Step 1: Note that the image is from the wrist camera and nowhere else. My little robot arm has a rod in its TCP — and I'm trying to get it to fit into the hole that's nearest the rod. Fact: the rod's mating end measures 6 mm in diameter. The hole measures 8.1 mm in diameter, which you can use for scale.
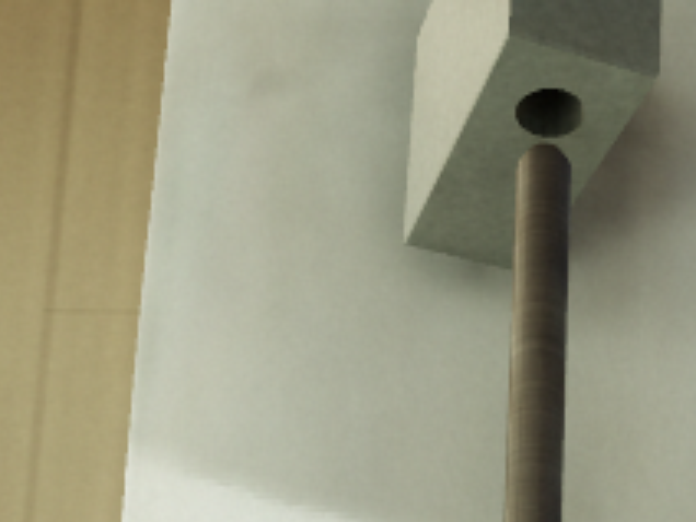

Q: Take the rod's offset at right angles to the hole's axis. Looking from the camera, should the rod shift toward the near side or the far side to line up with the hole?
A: Far side
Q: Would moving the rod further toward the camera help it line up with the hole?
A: No
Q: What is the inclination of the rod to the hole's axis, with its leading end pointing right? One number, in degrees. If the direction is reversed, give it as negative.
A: -1
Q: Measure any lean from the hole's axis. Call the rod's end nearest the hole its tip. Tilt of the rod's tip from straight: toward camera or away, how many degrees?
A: Away, 3°
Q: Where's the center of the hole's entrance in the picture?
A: (550, 113)
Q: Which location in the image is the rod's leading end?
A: (544, 153)
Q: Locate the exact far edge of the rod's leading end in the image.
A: (543, 170)
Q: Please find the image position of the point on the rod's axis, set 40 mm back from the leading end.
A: (534, 483)
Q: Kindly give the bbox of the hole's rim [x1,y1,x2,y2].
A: [515, 88, 585, 137]
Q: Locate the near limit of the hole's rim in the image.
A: (551, 88)
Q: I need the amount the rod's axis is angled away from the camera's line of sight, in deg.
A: 50°
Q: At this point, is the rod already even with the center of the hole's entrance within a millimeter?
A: no
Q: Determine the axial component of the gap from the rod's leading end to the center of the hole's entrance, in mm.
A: 9 mm
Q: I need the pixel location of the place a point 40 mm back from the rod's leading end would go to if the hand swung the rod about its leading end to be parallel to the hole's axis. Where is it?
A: (528, 492)
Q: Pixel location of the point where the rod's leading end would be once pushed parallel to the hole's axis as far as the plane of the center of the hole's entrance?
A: (548, 79)
